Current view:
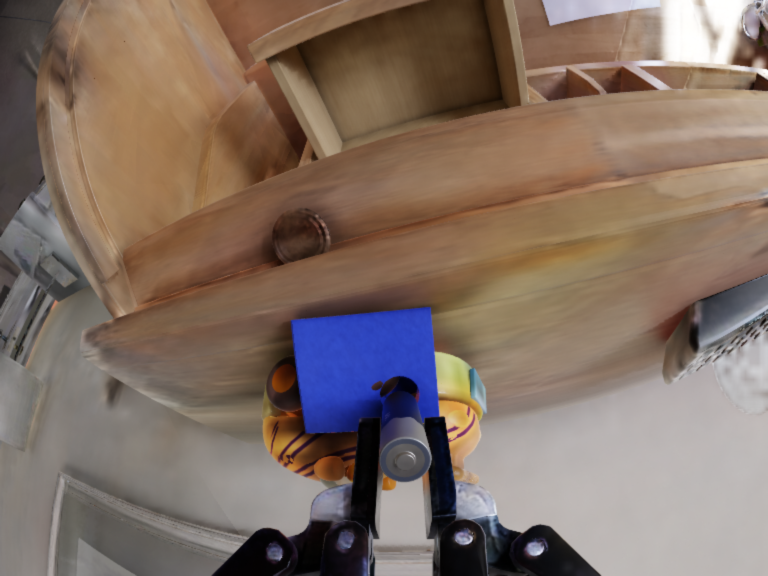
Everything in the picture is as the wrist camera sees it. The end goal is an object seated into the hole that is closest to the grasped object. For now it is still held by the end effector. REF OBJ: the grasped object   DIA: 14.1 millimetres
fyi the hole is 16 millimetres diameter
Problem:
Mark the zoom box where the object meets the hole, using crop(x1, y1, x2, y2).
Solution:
crop(340, 360, 460, 480)
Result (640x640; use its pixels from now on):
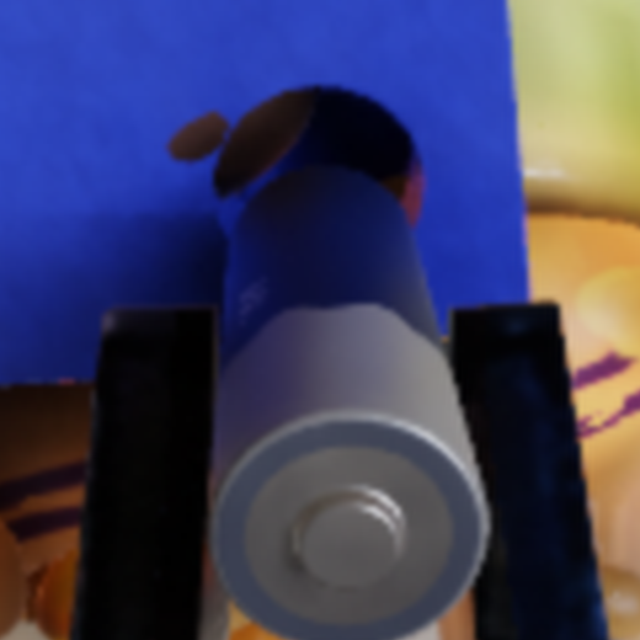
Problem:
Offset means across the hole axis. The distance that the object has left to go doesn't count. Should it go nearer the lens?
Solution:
Yes
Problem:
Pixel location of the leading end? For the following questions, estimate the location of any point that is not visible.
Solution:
(321, 252)
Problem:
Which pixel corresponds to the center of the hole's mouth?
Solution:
(318, 187)
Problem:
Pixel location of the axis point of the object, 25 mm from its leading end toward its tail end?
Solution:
(332, 369)
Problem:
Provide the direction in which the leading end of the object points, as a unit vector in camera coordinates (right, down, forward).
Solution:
[0.02, 0.05, 1.00]
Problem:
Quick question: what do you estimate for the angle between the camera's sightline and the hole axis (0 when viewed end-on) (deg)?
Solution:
16°
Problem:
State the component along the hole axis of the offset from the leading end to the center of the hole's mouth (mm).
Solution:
2 mm
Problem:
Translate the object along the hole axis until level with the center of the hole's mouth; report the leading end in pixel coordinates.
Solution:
(321, 244)
